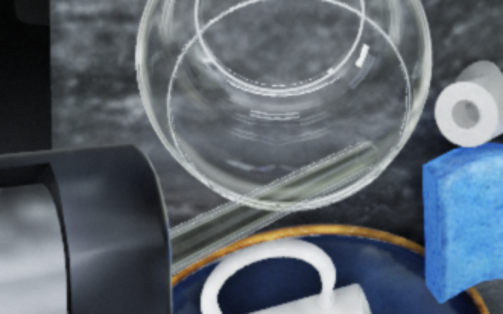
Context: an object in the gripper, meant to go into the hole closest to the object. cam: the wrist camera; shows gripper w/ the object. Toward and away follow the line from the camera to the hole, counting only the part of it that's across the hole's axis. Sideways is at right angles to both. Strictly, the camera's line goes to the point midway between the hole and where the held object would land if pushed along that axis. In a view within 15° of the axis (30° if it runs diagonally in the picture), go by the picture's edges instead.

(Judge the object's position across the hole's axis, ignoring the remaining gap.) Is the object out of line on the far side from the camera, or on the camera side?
On the far side from the camera, 1.8 mm.
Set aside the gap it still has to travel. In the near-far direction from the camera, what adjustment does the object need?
Move it nearer the camera.
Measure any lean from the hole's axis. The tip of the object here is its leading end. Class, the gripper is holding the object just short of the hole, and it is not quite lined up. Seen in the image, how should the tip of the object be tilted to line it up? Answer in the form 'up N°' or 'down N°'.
down 2°
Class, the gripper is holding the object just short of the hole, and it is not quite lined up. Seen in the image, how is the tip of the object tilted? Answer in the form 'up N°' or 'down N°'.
up 2°
